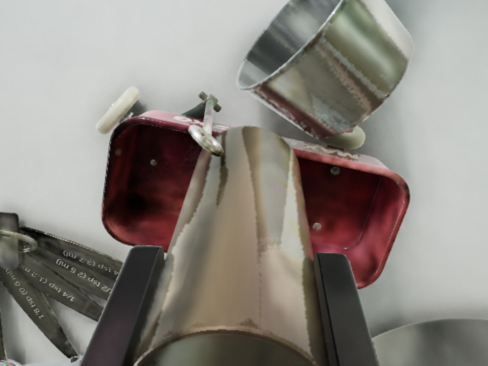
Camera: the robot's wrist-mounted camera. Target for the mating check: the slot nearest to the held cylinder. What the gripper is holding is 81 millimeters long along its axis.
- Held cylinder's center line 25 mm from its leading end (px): [244, 216]
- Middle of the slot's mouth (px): [252, 210]
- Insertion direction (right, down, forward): [0.04, -0.35, 0.93]
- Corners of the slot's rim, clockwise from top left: [118, 118], [412, 182], [369, 291], [103, 236]
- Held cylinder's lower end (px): [247, 173]
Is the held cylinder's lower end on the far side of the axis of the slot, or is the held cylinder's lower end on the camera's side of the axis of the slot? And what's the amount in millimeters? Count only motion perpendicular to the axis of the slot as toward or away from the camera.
14.2 mm to the camera's side
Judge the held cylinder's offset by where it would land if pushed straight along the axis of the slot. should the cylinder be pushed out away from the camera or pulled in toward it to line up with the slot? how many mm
pushed out away from the camera, 14.2 mm
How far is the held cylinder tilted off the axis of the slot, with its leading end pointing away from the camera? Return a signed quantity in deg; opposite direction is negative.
1
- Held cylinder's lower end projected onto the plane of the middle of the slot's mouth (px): [248, 171]
